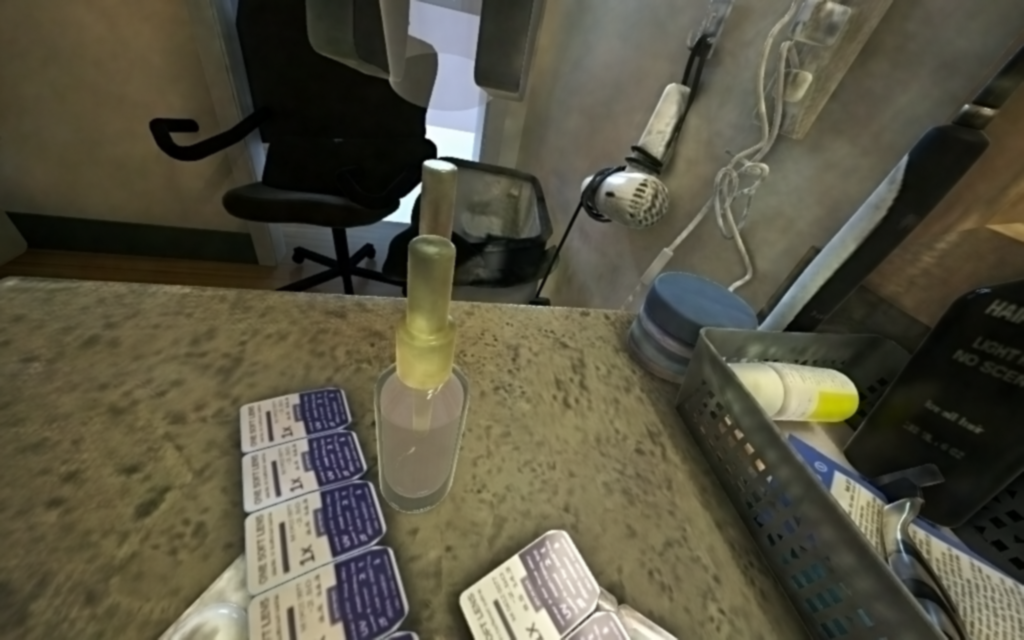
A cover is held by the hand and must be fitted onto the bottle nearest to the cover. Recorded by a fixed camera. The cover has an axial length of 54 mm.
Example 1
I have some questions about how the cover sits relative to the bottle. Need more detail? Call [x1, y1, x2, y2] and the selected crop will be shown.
[220, 0, 650, 430]
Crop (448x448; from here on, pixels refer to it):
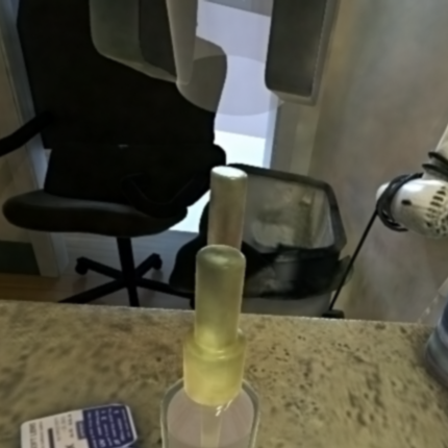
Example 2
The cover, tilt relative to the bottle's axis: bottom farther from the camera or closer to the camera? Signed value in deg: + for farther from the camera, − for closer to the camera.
+20
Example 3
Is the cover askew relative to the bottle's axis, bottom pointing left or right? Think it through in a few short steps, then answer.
Bottom at [233, 83]
10 mm back along its center line: [232, 21]
If it were straight, that would be at [237, 17]
The difference has a component of 5.3 px left
At about 6.01 px/mm, that's 5.3 / 6.01 = 0.9 mm
Its top leans asin(0.9 / 10) = 5° that way, so its bottom points right
Answer: Right
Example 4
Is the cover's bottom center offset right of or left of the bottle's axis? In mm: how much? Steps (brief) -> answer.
Bottom at [233, 83], bottle at [221, 254]
Gap along the axis ≈ 35.7 mm
Pushed straight on, it lands at [223, 249]
Its miss has a component of 1.2 px right
Scale that way ≈ 4.13 px/mm
Offset = 1.2 / 4.13 = 0.3 mm
Answer: 0.3 mm right
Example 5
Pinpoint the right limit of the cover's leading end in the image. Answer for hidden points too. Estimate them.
[288, 89]
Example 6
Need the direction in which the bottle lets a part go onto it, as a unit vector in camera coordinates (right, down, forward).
[-0.19, 0.76, 0.62]
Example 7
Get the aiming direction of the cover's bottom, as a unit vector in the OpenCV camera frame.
[-0.14, 0.50, 0.86]
